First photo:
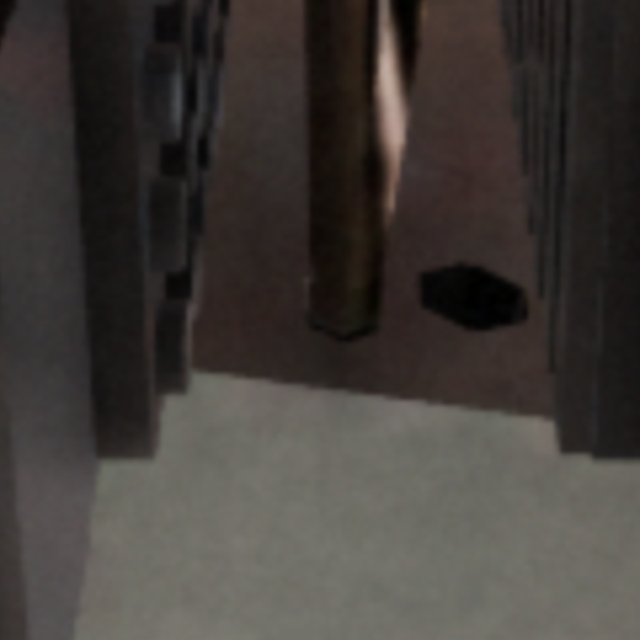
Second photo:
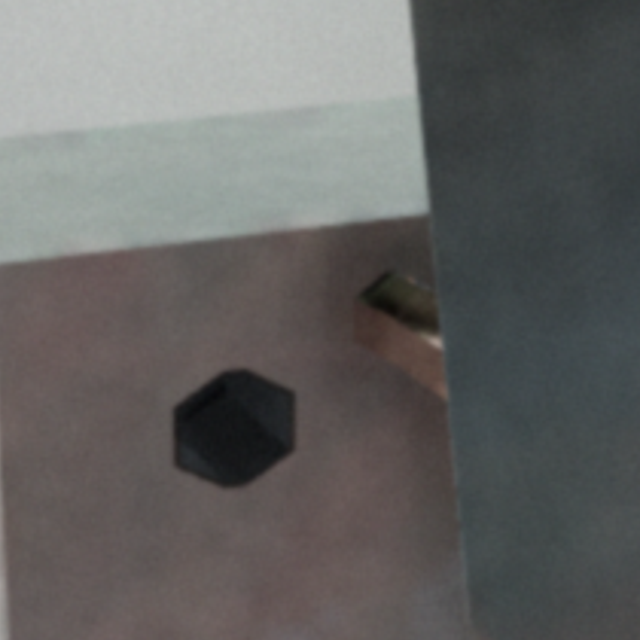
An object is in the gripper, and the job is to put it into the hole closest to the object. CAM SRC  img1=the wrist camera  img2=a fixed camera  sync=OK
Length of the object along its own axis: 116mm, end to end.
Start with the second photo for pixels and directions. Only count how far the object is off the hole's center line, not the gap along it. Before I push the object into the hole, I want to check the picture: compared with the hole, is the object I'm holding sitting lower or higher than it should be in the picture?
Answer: higher

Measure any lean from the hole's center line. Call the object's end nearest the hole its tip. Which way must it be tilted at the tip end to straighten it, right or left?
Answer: right

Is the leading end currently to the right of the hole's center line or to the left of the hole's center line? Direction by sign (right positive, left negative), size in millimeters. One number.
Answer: 9

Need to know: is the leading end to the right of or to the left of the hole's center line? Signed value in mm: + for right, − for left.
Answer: 9
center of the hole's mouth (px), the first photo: (472, 296)
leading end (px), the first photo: (343, 318)
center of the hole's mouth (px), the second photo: (235, 428)
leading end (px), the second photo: (389, 314)
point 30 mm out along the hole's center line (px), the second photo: (441, 612)
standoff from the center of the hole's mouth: 1 mm
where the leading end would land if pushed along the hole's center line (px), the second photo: (379, 307)
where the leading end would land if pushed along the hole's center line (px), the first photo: (340, 336)
